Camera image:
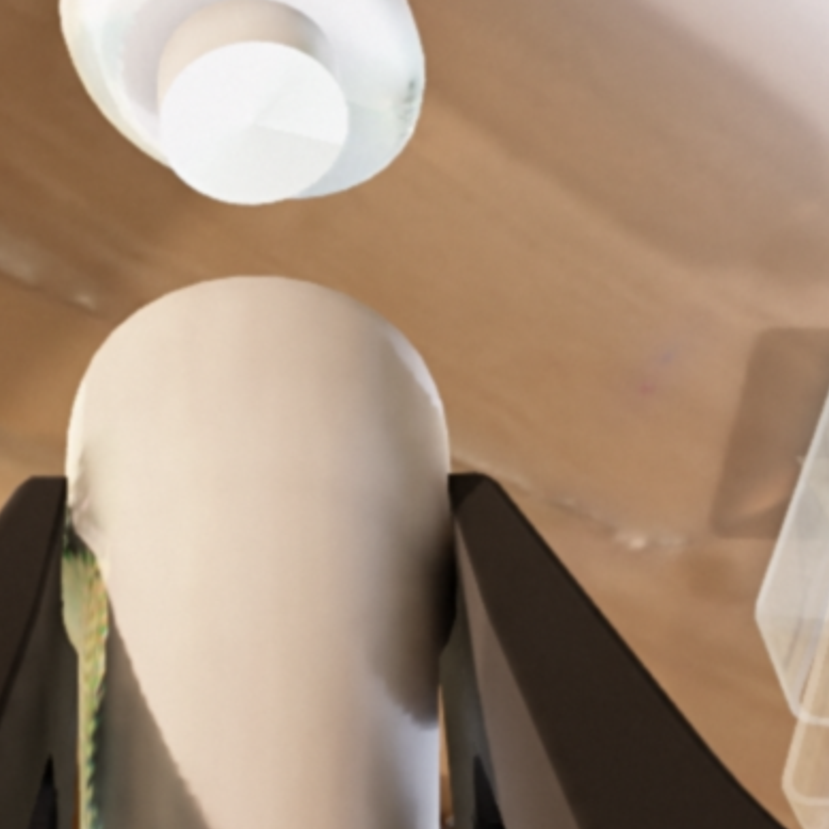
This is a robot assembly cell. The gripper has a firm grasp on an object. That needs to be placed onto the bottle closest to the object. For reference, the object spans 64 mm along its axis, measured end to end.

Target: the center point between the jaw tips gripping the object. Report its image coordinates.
(258, 553)
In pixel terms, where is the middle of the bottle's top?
(253, 125)
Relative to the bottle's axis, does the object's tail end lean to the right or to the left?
Left
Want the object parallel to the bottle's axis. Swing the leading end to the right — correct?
No
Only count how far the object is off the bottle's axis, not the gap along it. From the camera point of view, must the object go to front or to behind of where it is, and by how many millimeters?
To front, 3 mm
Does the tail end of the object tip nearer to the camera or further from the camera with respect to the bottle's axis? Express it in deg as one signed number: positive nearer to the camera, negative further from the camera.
-0.3
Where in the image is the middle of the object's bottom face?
(258, 424)
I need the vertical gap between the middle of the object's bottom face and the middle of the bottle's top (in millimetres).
32 mm
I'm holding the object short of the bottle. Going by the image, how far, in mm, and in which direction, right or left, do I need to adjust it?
2 mm, right
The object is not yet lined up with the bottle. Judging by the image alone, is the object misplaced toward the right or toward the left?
Toward the left
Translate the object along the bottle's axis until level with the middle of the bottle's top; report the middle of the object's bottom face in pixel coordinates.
(234, 154)
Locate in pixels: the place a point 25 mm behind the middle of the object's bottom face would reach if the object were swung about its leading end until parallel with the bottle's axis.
(289, 769)
